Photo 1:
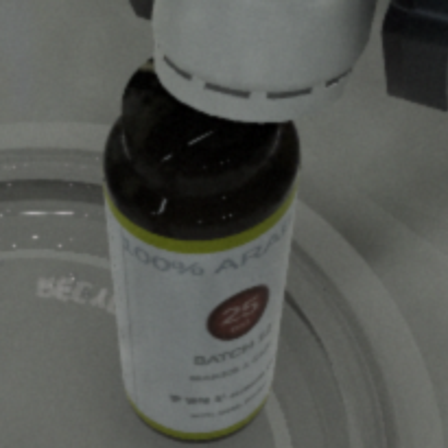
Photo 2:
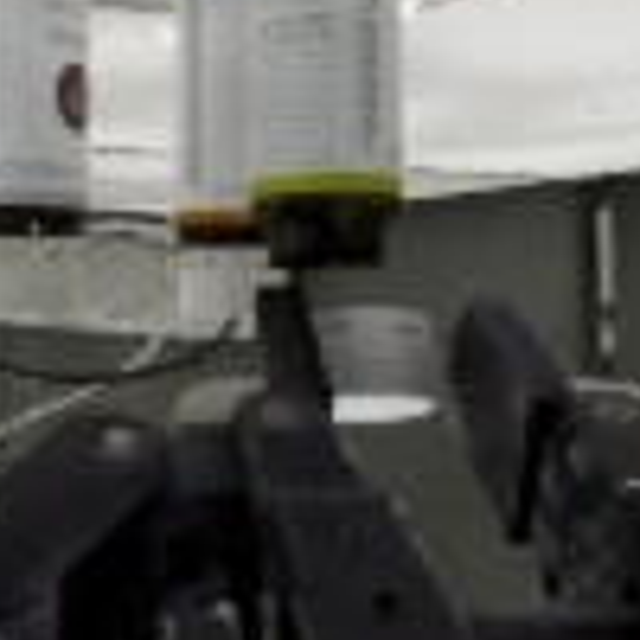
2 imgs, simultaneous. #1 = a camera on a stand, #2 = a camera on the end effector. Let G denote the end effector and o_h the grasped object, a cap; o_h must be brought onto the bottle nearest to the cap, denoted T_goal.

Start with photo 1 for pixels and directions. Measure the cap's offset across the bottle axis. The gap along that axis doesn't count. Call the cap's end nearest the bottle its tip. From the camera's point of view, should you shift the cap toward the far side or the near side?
The far side

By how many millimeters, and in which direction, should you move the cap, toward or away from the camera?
3 mm away from the camera

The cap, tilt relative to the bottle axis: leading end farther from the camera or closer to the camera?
Closer

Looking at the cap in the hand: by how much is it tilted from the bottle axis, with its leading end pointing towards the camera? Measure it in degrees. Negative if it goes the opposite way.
15

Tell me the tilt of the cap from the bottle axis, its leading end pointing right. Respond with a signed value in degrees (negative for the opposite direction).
-6

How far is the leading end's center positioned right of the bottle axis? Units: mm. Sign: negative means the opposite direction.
5

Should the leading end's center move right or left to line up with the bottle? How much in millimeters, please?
Left, 5 mm

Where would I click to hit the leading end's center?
[250, 66]

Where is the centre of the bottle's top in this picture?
[200, 100]

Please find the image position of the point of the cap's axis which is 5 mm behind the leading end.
[258, 24]

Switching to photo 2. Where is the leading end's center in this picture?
[363, 324]

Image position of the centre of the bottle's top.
[324, 268]

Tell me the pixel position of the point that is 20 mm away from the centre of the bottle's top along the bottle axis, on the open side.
[325, 395]

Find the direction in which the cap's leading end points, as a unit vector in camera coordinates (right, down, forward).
[0.01, -0.95, 0.31]

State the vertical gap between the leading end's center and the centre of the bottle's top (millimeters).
9 mm

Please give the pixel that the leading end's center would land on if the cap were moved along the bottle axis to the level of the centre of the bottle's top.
[363, 268]

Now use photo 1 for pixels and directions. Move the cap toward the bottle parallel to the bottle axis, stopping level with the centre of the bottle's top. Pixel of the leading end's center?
[246, 122]

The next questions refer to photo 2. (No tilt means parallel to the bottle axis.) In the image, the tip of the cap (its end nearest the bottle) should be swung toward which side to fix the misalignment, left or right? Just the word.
right
